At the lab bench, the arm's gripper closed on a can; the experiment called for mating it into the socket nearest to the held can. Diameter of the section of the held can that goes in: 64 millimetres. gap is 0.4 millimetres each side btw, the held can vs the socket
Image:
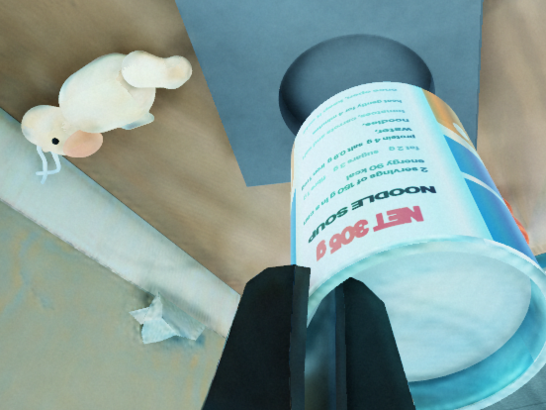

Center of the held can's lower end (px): [378, 161]
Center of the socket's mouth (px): [356, 101]
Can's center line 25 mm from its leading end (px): [389, 204]
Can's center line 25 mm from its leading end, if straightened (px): [384, 215]
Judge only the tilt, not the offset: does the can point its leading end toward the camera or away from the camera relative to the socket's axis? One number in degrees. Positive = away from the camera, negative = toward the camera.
11
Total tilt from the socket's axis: 12°
